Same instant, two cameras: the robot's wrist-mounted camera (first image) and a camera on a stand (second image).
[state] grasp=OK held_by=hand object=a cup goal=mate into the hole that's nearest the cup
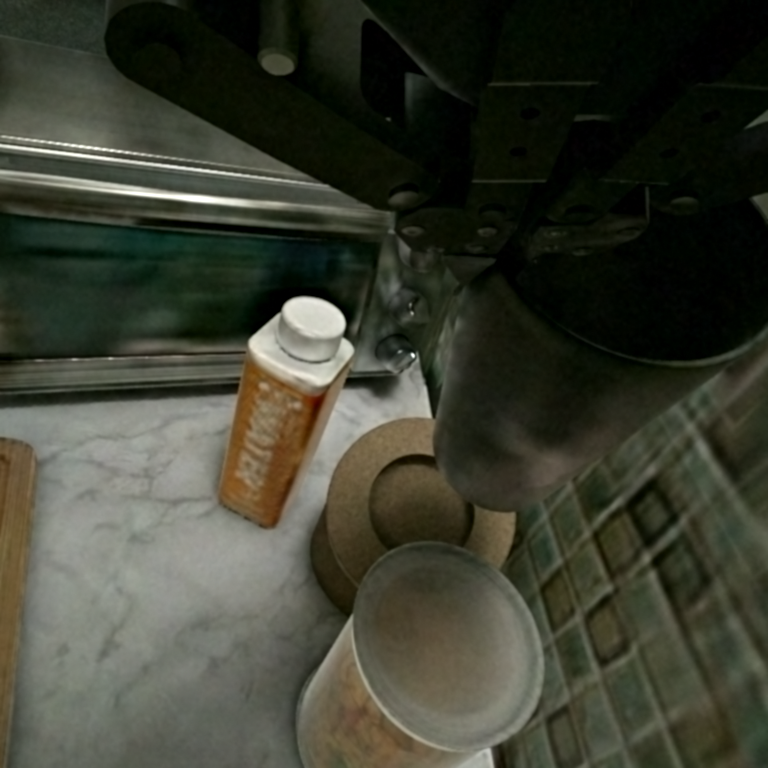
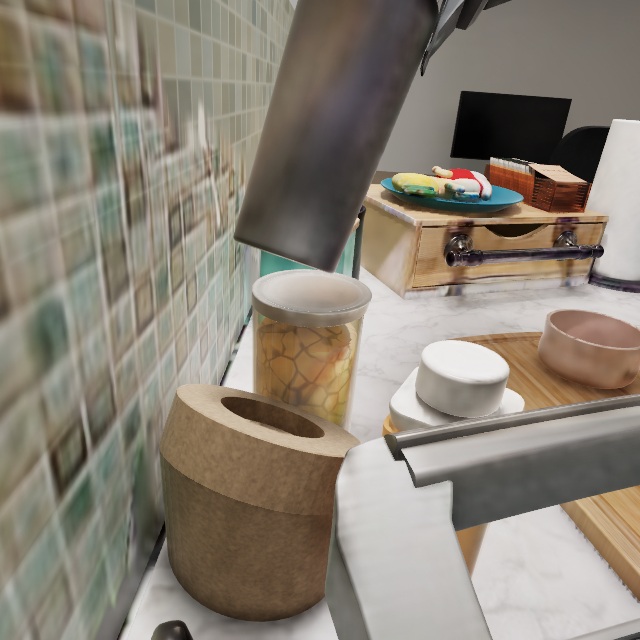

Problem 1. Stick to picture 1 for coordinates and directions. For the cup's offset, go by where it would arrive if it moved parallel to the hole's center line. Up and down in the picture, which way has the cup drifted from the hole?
Up
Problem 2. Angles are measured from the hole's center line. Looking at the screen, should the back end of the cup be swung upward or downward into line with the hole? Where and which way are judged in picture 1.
downward
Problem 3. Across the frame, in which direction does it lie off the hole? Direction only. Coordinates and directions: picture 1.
right
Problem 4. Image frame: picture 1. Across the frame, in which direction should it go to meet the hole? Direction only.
left
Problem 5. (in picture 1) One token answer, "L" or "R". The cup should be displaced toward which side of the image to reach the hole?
L
